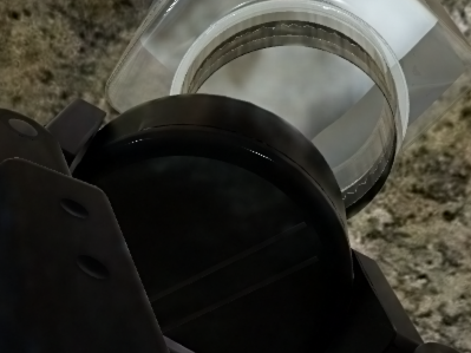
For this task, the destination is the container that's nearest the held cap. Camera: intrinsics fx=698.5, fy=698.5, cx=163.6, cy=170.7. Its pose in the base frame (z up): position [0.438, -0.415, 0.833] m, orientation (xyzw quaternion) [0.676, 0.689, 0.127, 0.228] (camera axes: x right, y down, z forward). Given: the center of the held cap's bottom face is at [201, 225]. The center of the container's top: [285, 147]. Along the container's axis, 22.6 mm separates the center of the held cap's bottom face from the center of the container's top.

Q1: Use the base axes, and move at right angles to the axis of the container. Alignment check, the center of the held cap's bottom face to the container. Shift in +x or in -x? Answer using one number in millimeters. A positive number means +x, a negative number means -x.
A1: -6.5
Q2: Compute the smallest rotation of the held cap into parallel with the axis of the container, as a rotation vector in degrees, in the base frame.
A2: [-1, 4, 0]
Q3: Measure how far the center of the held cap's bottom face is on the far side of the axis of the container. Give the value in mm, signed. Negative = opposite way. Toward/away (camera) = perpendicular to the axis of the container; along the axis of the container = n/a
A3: +7.0
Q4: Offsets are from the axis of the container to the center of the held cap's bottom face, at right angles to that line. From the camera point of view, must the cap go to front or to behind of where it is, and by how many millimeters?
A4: To front, 7.0 mm
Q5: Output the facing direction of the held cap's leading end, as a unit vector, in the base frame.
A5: [0.07, 0.02, -1.00]
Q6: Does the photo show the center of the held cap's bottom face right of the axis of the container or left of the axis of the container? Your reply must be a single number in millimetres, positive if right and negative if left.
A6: -15.8
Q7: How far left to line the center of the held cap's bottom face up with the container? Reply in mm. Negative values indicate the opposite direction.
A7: -15.8
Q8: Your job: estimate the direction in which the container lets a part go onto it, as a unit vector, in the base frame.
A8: [0.00, 0.00, -1.00]
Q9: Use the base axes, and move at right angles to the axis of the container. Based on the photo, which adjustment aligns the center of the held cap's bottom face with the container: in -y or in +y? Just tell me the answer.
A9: +y
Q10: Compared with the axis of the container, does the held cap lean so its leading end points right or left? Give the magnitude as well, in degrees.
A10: 1° right
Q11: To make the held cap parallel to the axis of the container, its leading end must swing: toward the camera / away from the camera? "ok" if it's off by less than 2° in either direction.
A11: Toward
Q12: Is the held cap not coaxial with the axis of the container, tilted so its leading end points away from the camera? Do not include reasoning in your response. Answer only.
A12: Yes
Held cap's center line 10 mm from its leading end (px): [195, 252]
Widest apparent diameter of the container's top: 228 px
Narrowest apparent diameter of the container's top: 200 px
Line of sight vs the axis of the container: 27°
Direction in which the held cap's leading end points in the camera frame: [0.16, -0.42, 0.89]
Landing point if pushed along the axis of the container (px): [211, 169]
